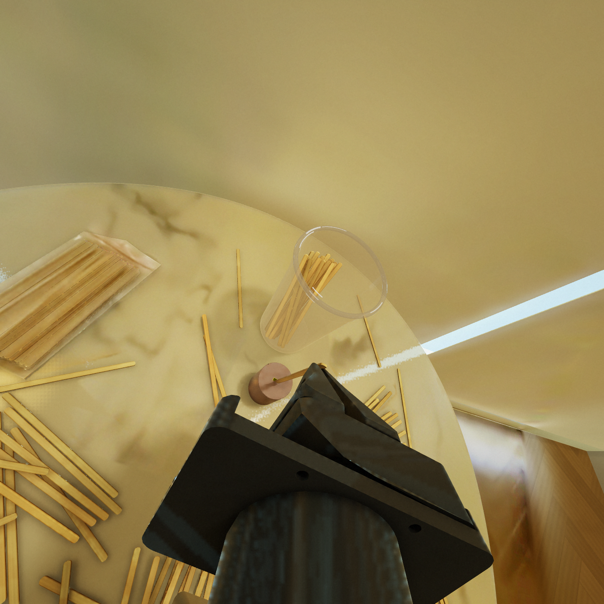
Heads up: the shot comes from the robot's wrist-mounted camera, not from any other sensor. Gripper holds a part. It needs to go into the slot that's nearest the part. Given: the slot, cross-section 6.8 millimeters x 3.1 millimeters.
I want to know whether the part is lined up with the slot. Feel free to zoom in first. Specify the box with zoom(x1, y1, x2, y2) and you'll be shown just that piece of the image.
zoom(230, 330, 330, 430)
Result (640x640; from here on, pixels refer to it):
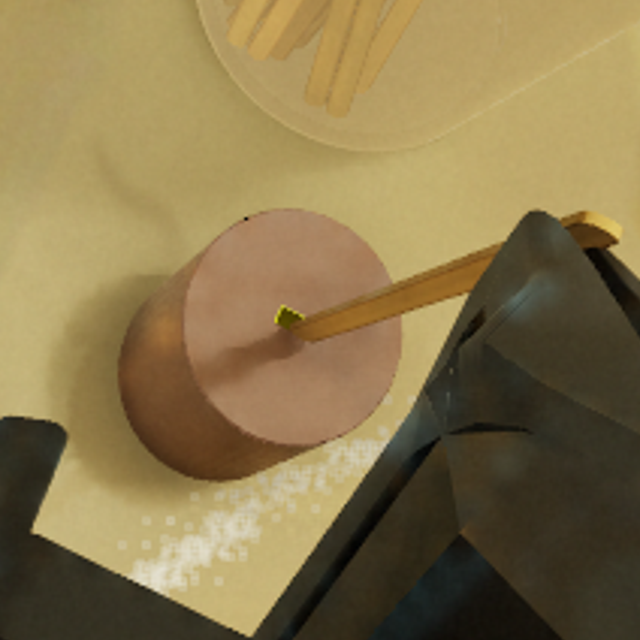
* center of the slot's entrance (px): (296, 323)
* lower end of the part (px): (299, 333)
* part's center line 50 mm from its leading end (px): (380, 305)
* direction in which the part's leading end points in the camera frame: [-0.32, 0.36, 0.87]
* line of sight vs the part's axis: 14 degrees
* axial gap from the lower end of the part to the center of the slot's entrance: 0.3 mm
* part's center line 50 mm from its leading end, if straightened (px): (410, 265)
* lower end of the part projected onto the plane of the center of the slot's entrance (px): (299, 334)

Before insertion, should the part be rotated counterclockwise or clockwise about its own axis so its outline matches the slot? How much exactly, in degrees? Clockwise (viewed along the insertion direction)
counterclockwise, 1 degree

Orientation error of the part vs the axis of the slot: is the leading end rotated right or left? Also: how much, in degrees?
right, 5 degrees

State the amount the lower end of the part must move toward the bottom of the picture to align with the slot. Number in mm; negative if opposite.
-1.8

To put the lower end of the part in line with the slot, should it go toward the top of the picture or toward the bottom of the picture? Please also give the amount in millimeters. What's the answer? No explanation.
up, 1.8 mm

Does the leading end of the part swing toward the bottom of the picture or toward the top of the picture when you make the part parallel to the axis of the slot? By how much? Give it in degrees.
down, 7 degrees
